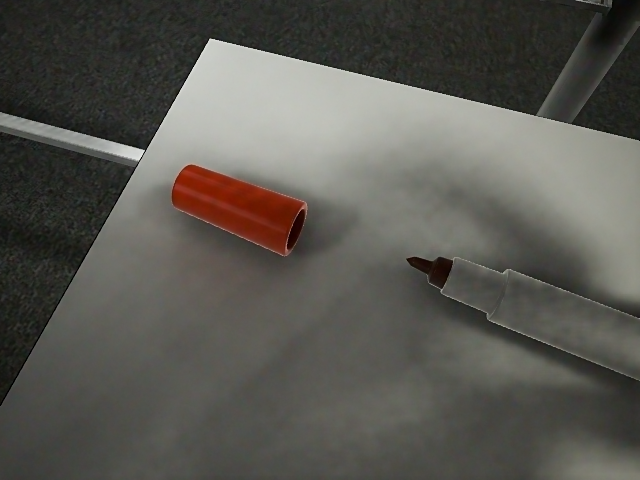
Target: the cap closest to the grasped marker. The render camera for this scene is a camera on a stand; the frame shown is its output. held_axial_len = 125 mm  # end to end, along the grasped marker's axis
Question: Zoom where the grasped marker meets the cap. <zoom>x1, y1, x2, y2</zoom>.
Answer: <zoom>230, 60, 540, 370</zoom>
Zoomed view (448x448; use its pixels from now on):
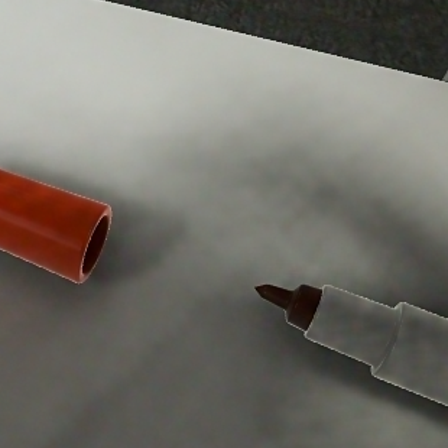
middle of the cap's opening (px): [95, 245]
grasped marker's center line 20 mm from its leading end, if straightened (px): [354, 325]
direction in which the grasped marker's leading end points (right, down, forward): [-0.92, -0.36, 0.16]
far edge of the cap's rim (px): [101, 247]
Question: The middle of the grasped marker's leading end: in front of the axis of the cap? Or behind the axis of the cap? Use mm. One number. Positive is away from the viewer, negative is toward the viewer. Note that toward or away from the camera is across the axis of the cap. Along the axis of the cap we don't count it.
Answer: 2.9
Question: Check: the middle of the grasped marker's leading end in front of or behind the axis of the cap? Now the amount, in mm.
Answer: 2.9 mm behind
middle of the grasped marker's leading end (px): [254, 287]
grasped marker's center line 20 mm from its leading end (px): [354, 326]
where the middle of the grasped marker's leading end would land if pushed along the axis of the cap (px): [104, 230]
